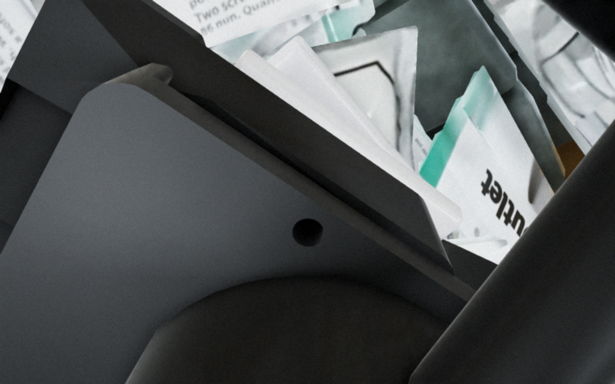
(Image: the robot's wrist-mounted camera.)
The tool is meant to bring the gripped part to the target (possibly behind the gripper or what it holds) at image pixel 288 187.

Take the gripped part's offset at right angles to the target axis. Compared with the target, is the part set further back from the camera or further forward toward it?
Further forward
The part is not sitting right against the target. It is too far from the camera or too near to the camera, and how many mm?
Too near to the camera, by 8.7 mm.
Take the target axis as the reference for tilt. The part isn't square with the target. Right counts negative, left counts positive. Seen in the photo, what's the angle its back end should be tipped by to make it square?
-5.3°
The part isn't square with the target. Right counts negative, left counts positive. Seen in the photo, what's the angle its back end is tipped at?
5.3°
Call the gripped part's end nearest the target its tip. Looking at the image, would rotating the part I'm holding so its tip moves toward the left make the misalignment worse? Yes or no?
No
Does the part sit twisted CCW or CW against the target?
It sits twisted 13.3° CCW.
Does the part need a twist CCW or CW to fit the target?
It needs a 13.3° twist CW.
